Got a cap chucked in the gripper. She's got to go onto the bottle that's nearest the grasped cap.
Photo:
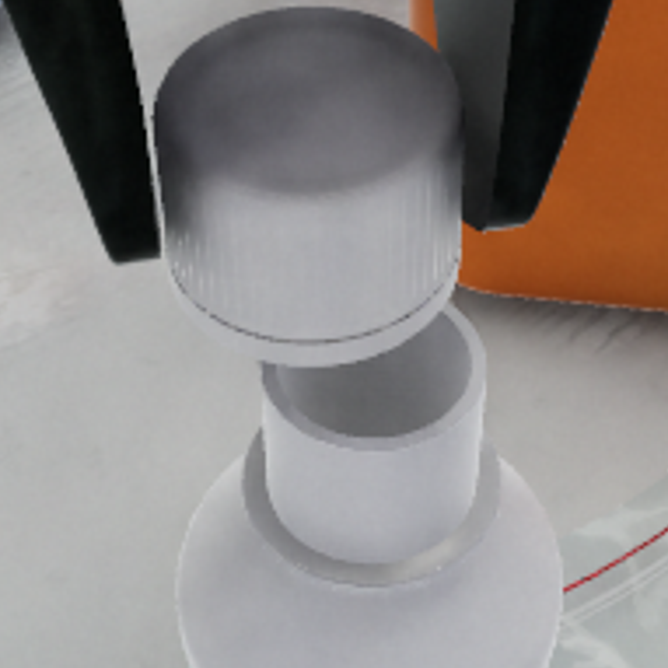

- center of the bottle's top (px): (374, 360)
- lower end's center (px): (314, 252)
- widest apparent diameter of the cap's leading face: 291 px
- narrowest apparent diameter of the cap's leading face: 214 px
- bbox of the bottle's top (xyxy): [261, 280, 485, 450]
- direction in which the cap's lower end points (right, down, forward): [-0.02, 0.72, 0.69]
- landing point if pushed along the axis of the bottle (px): (316, 340)

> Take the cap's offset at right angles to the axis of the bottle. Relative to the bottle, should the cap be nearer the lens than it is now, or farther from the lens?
Nearer

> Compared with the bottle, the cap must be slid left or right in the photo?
Right

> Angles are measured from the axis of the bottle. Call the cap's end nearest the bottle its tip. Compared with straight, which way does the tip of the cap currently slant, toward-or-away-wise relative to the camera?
Away from the camera

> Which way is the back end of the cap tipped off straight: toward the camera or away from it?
The back end is tipped toward the camera.
